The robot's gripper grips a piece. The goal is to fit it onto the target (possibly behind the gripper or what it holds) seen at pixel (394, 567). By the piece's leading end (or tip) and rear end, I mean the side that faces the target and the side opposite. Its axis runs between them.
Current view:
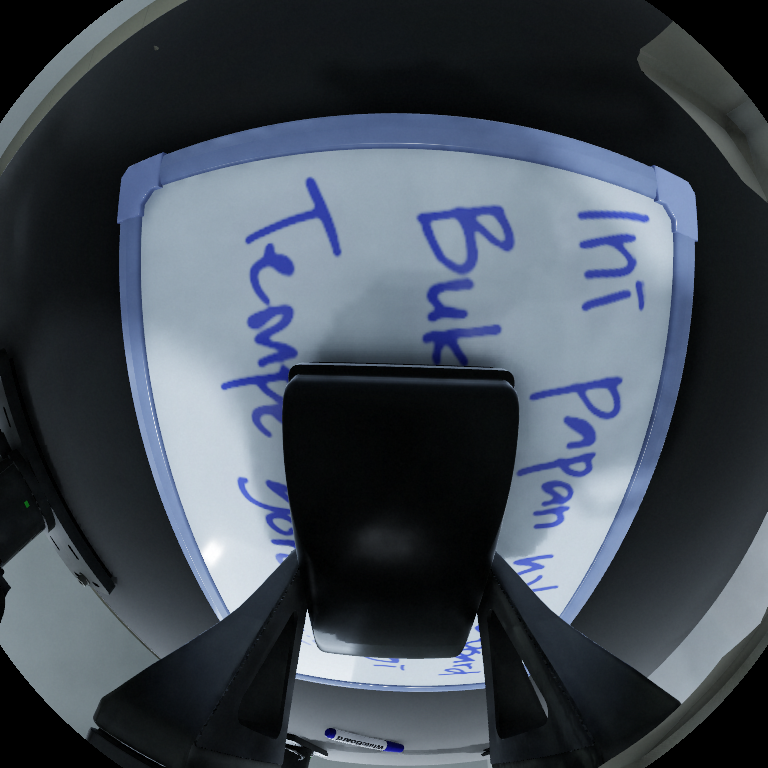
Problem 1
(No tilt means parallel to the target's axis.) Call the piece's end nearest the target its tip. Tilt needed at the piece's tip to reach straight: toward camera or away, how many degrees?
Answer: Toward, 5°
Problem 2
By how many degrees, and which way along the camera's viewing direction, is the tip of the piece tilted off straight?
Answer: 5° away from the camera
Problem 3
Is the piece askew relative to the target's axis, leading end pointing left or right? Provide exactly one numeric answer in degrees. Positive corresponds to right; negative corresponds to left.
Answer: -1
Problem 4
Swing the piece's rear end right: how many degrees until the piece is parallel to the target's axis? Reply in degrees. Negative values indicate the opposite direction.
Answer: -1
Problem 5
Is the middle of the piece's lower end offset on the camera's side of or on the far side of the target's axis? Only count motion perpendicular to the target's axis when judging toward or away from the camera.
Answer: camera's side
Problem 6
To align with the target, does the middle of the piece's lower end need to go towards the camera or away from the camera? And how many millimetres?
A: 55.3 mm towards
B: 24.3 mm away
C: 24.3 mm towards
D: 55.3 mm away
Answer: B
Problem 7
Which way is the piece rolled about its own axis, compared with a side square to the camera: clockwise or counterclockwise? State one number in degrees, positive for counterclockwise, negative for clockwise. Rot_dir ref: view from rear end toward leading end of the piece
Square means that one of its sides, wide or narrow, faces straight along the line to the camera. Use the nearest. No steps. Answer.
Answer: -1
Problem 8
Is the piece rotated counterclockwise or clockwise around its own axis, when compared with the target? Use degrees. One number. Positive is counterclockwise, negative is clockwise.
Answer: 1
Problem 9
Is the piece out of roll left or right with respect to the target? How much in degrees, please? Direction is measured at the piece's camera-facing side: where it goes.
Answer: left, 1°
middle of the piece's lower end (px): [395, 536]
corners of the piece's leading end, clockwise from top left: [299, 361], [504, 367], [455, 629], [325, 624]
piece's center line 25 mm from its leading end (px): [393, 595]
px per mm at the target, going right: 2.7
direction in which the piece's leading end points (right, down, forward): [0.05, -0.21, 0.98]
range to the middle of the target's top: 12.7 cm
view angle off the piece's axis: 40°
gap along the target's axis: 7.2 mm
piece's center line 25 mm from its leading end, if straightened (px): [390, 600]
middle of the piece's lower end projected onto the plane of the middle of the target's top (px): [396, 522]
